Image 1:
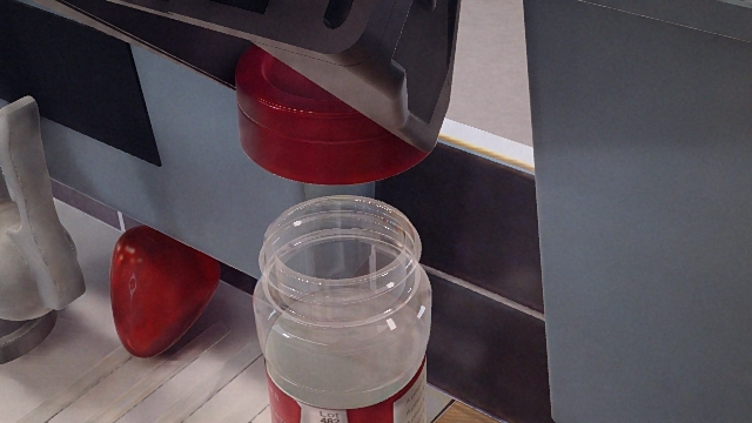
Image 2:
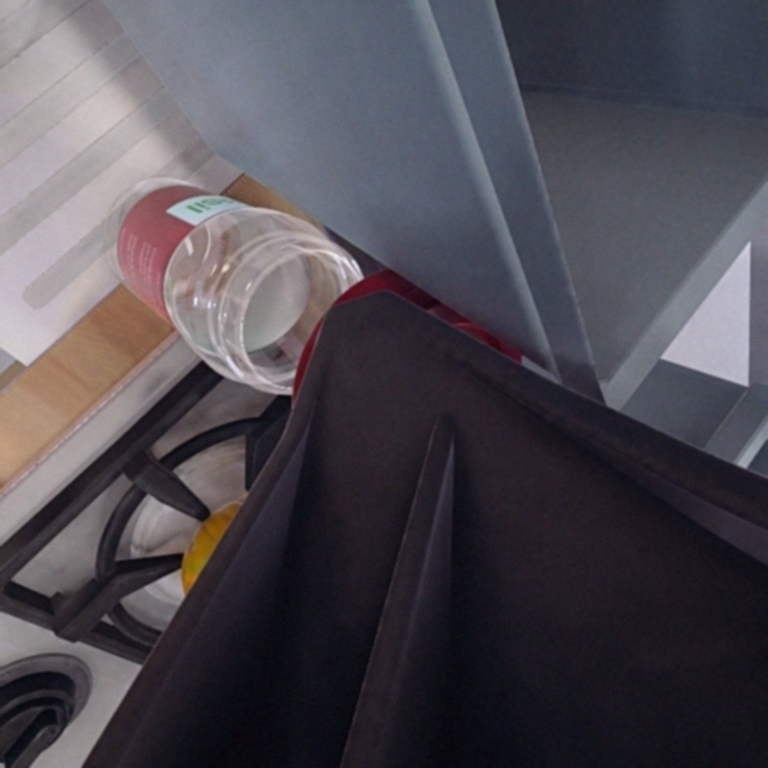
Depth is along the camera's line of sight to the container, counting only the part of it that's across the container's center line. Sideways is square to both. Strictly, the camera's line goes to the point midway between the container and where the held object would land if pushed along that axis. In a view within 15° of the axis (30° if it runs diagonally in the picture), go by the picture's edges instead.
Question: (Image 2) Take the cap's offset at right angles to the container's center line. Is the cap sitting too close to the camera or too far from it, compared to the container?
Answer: Too far
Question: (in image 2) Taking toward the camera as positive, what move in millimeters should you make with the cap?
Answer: 1.7 mm
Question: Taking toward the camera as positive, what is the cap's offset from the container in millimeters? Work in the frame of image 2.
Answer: -1.7 mm
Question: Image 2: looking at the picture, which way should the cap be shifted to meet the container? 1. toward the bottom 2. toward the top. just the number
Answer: 2
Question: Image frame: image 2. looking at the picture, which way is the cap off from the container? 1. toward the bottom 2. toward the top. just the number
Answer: 1
